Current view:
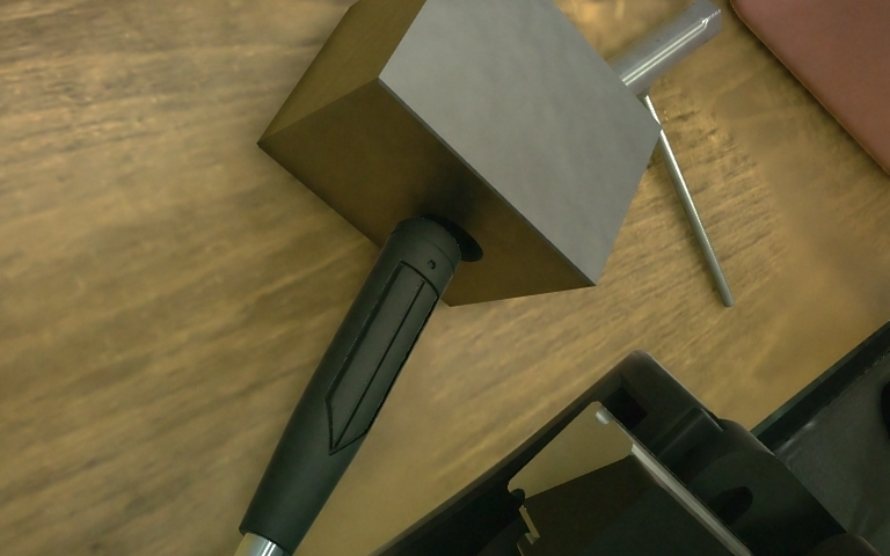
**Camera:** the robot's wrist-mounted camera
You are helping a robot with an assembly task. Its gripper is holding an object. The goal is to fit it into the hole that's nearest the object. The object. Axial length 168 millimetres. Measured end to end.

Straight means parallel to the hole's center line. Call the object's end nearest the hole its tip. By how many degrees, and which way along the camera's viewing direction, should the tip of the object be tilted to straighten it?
6° toward the camera
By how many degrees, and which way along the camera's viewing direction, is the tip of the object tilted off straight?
6° away from the camera
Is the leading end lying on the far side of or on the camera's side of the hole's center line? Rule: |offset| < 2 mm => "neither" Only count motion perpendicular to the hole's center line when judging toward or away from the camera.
neither
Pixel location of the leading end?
(431, 236)
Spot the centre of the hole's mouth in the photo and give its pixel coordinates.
(449, 238)
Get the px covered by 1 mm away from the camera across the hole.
1.9
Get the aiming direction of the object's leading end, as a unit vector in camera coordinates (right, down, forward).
[0.40, -0.76, 0.52]
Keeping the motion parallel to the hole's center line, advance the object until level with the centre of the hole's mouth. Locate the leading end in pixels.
(435, 230)
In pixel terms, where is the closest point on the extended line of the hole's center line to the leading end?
(446, 245)
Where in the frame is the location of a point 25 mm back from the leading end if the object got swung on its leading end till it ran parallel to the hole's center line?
(387, 320)
